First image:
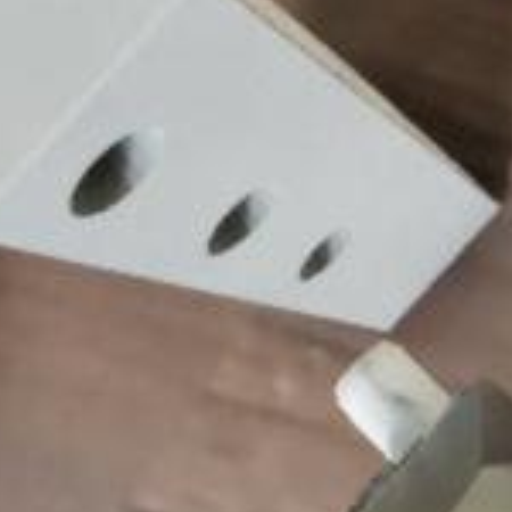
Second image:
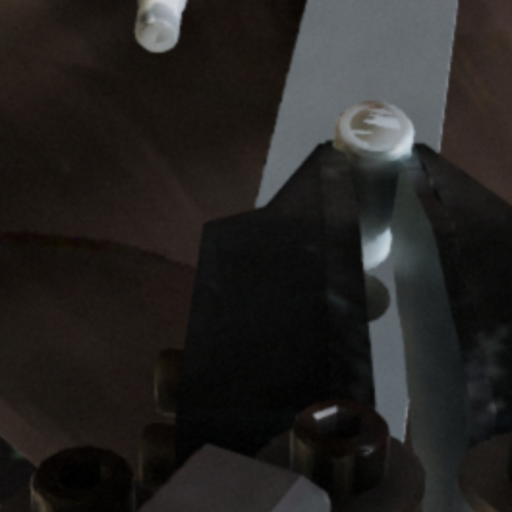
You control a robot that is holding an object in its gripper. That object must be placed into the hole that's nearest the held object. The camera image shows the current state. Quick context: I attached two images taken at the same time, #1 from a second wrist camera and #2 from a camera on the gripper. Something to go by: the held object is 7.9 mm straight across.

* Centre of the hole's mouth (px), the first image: [243, 219]
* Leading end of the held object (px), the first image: [363, 369]
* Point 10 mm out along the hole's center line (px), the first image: [317, 294]
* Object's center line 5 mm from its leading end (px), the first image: [405, 413]
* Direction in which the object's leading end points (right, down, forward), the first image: [-0.66, -0.62, 0.43]
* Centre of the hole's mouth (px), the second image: [355, 297]
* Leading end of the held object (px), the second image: [359, 248]
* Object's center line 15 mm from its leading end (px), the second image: [371, 156]
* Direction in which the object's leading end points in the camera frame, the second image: [-0.01, 0.58, 0.82]
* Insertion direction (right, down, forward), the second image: [-0.02, 0.63, 0.77]
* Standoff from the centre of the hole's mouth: 19.7 mm
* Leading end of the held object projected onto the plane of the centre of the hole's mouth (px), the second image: [347, 356]
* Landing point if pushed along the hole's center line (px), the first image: [204, 207]
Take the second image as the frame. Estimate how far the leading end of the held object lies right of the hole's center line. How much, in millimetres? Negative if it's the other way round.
-0.2
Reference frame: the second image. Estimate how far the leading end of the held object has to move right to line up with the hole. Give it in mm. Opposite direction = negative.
0.2
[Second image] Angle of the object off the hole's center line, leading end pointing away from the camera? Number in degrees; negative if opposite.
4
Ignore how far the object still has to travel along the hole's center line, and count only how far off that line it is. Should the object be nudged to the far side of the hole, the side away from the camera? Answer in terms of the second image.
Yes
